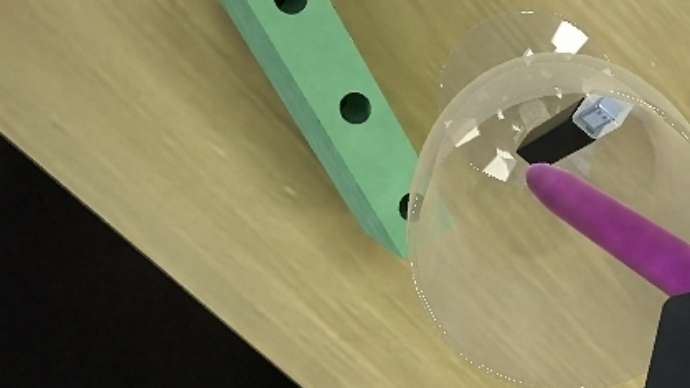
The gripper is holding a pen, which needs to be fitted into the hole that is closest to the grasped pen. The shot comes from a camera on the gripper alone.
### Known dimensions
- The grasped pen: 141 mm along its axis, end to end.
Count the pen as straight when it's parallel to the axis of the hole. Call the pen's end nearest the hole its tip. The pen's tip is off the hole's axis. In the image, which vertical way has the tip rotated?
Up

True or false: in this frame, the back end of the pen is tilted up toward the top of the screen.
False

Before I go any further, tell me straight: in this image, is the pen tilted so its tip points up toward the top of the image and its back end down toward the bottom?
Yes

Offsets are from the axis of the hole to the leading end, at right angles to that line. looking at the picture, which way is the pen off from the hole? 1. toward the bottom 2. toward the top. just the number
2

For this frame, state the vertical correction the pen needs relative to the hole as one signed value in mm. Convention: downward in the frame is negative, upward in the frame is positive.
-1 mm

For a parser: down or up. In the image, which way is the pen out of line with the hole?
up

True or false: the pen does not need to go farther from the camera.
False

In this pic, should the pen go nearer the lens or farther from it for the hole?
Farther

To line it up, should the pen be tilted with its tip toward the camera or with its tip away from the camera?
Tilt it 2° with its tip toward the camera.

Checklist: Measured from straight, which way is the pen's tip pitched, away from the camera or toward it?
The tip is pitched 2° away from the camera.
